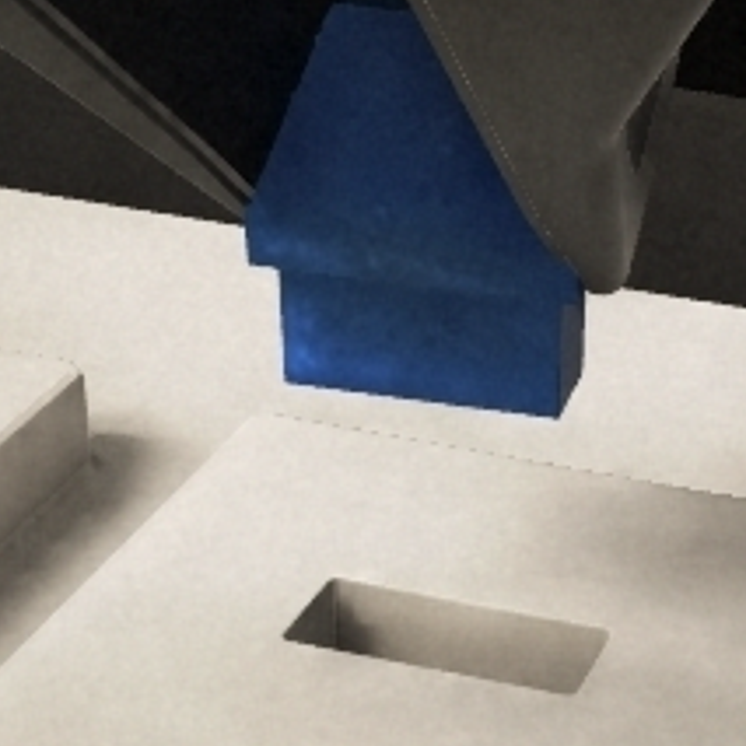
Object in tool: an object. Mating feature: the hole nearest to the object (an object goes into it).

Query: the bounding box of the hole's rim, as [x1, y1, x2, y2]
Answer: [279, 575, 614, 694]
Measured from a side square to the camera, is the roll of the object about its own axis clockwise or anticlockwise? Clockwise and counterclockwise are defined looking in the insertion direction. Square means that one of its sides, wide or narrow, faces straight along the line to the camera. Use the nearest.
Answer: clockwise
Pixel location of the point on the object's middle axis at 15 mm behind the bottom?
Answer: [432, 157]
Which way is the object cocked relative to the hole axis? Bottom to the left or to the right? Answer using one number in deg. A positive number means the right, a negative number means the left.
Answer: 0
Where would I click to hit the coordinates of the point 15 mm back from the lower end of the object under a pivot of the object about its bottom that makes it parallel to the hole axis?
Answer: [432, 153]
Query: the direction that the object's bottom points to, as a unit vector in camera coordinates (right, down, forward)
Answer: [-0.05, 0.83, 0.56]
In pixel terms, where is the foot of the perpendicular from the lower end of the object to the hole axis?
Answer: [445, 389]
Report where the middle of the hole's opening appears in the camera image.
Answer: [448, 633]
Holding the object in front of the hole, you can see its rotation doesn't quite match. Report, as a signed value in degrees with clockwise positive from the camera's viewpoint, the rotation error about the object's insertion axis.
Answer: -5 degrees
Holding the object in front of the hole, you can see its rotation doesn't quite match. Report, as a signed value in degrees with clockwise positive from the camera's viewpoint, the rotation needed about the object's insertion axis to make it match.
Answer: +5 degrees
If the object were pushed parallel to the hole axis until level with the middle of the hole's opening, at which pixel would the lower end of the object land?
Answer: [438, 620]
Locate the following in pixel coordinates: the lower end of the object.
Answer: [435, 378]
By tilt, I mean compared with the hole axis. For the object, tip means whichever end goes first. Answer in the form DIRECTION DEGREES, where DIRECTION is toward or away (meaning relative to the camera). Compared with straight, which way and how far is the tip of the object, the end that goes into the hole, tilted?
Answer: away 2
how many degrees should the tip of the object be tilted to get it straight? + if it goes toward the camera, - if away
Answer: +2°
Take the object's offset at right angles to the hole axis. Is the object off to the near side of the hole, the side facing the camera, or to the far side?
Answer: far
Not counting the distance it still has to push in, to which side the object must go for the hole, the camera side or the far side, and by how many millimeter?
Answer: To the camera side, 1.6 mm.
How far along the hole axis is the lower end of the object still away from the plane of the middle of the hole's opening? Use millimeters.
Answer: 18.1 mm
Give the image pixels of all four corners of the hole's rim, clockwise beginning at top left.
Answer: [330, 575], [614, 628], [575, 694], [279, 637]
